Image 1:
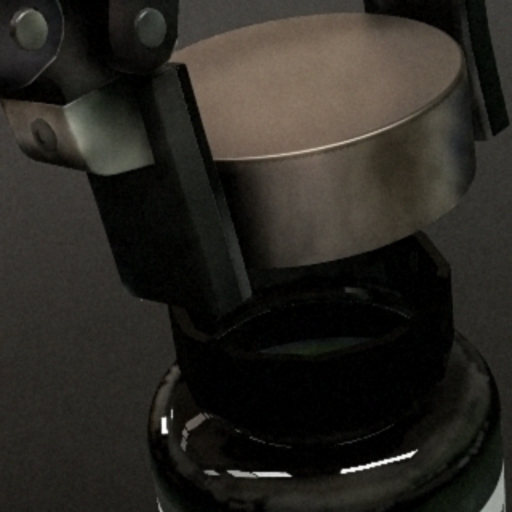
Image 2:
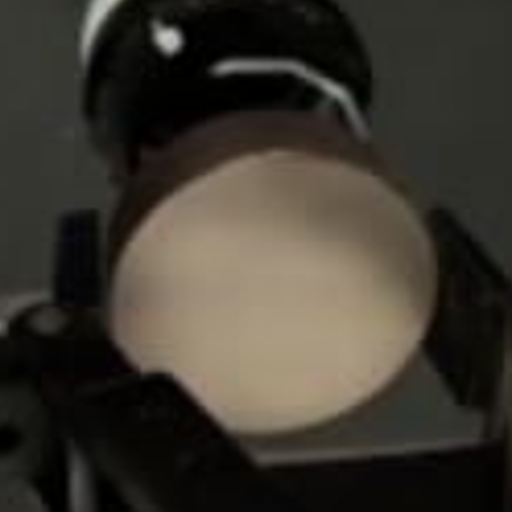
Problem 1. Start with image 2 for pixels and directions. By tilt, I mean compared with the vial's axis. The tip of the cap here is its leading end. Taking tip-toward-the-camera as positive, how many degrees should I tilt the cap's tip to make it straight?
5 degrees
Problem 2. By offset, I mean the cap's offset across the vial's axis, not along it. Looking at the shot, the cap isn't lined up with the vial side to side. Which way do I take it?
Right
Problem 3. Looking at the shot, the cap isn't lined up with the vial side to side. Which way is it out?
Left
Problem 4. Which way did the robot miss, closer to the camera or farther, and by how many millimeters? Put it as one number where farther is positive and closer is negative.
+3.3 mm
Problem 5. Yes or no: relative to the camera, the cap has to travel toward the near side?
Yes
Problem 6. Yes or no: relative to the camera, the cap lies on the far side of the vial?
Yes
